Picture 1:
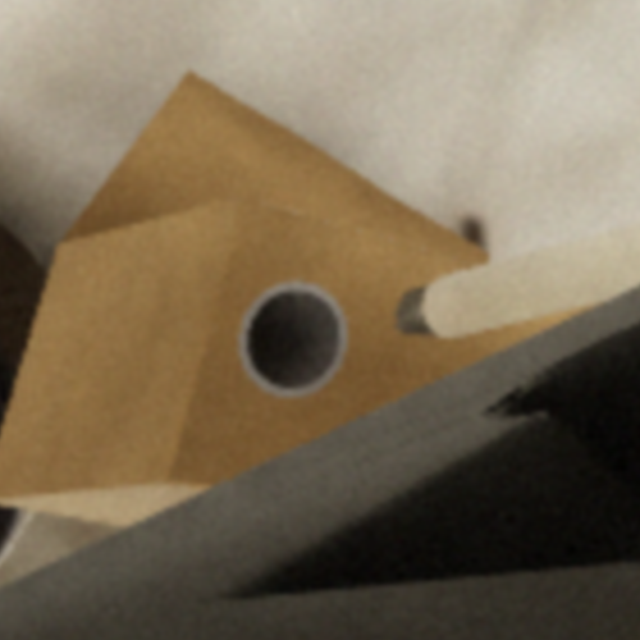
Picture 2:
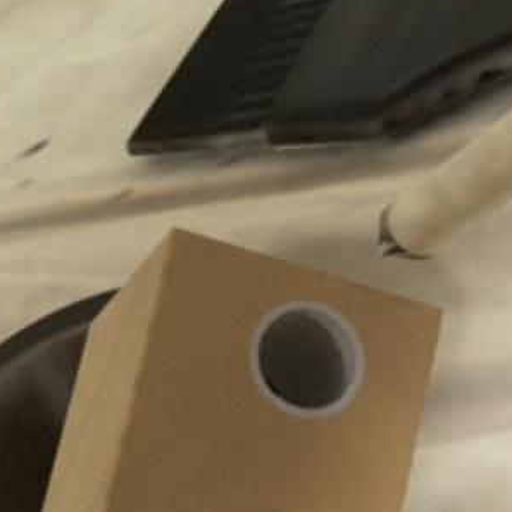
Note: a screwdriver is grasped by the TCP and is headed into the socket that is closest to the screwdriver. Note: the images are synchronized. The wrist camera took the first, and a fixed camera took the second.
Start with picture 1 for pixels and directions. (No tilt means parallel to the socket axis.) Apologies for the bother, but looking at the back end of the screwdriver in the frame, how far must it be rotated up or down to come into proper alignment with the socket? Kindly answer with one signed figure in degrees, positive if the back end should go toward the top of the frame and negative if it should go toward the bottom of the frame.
-3°
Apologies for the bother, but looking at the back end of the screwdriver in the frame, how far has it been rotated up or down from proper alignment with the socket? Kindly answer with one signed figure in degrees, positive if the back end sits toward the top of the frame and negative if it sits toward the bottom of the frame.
+3°
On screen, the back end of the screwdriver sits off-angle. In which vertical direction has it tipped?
Up
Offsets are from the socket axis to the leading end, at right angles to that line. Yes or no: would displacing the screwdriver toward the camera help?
No
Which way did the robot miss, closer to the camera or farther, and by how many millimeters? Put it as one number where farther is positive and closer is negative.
-3.4 mm
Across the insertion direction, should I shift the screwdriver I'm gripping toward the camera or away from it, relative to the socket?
I should shift it away from the camera.
